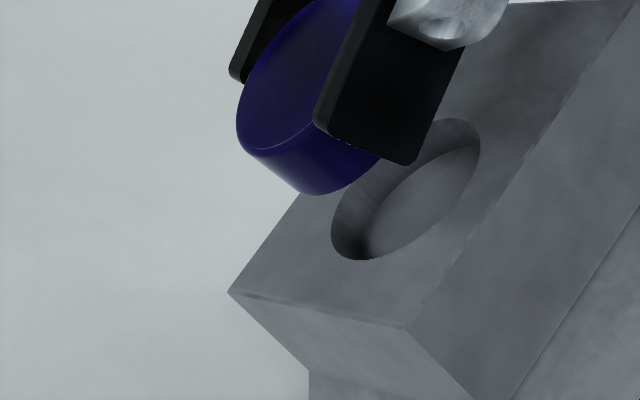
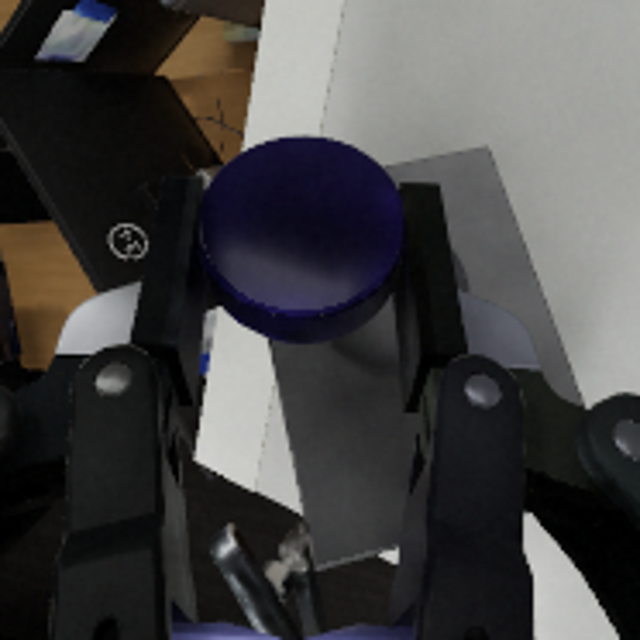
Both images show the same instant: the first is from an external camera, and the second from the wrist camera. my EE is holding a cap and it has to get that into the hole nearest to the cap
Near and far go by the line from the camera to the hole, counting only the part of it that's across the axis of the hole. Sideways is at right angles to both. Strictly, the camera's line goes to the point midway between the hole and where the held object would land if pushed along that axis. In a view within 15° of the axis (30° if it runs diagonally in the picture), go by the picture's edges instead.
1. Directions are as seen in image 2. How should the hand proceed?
Tilt the cap's rear end 9 degrees down in the image, pivoting on its leading end. Move the cap 24 mm right and 1 mm down in the image. Then push it straight in.
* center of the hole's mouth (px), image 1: [403, 188]
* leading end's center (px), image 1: [355, 113]
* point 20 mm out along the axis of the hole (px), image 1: [349, 130]
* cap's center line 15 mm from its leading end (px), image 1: [302, 73]
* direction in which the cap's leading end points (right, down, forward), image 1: [0.72, 0.51, 0.48]
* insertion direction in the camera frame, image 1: [0.62, 0.64, 0.45]
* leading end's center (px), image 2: [301, 251]
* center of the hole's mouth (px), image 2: [388, 290]
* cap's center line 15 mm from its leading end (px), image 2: [302, 217]
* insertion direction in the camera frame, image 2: [-0.03, 0.36, 0.93]
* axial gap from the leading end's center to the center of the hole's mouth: 33 mm
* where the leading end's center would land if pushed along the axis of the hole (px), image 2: [297, 286]
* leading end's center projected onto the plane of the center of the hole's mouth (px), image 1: [451, 216]
